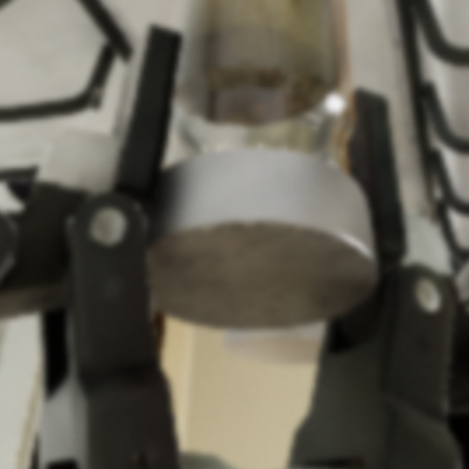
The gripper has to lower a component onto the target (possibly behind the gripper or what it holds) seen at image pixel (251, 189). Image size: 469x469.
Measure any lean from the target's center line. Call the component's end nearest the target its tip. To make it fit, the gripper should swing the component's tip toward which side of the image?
Right

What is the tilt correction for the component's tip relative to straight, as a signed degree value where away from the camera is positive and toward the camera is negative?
-6°

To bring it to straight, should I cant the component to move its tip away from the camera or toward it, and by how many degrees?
Tip toward the camera, 6°

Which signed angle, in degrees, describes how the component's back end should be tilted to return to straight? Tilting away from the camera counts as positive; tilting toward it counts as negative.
+6°
